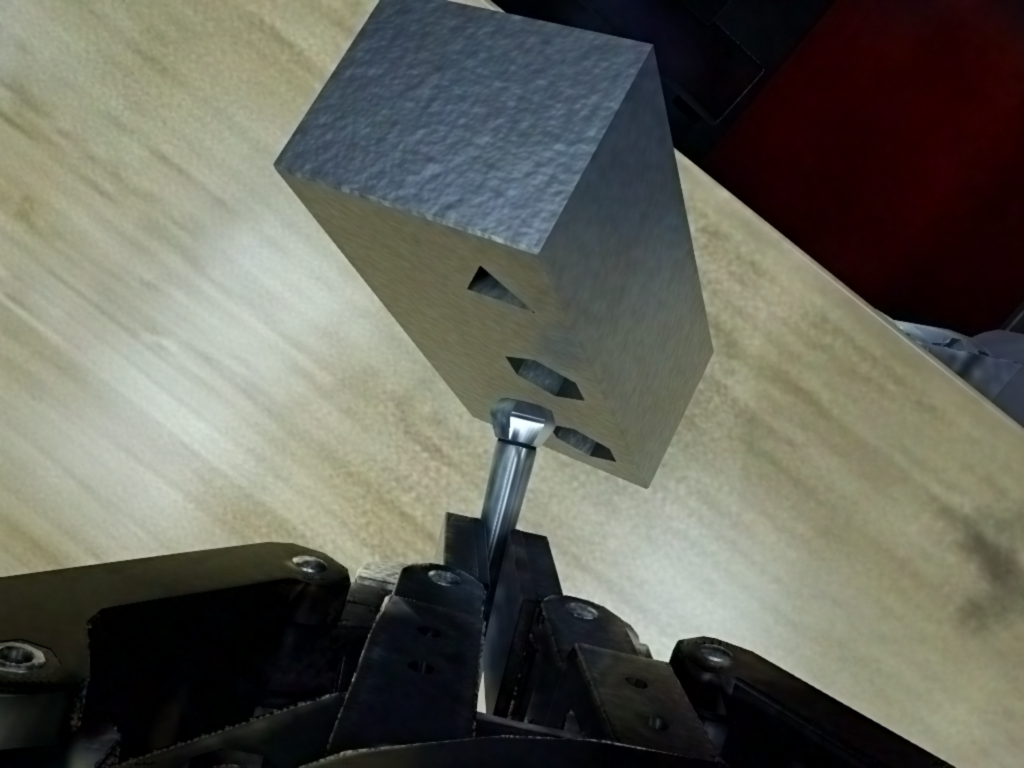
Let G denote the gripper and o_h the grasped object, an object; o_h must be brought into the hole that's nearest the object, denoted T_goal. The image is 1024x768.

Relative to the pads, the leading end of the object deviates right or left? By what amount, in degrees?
0 degrees
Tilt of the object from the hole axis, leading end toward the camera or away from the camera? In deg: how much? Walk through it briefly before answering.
If it were straight, the object would be seen about 76° from end-on
It's seen about 86° from end-on
Its rear end leans 86 - 76 = 10° away from the camera, so its leading end points toward the camera
=> 10 degrees toward
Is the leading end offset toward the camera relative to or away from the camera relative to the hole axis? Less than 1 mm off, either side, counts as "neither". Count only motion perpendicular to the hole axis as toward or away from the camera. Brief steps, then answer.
Leading end at (526, 402), hole at (545, 378)
Gap along the axis ≈ 6.9 mm
Pushed straight in, it lands at (544, 370)
Its miss has a component of 7.2 px toward the camera
Scale that way ≈ 1.5 px/mm
Offset = 7.2 / 1.5 = 4.8 mm
=> Toward
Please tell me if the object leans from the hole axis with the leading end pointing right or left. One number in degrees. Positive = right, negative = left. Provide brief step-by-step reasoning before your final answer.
Leading end at (526, 402)
20 mm back along its center line: (501, 510)
If it were straight, that would be at (475, 500)
The difference has a component of 27.8 px right
At about 5.64 px/mm, that's 27.8 / 5.64 = 4.9 mm
Its rear end leans asin(4.9 / 20) = 14° that way, so its leading end points left
=> -14
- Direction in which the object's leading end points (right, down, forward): [0.23, -0.97, 0.08]
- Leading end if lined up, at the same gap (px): (528, 410)
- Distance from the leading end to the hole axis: 4.9 mm
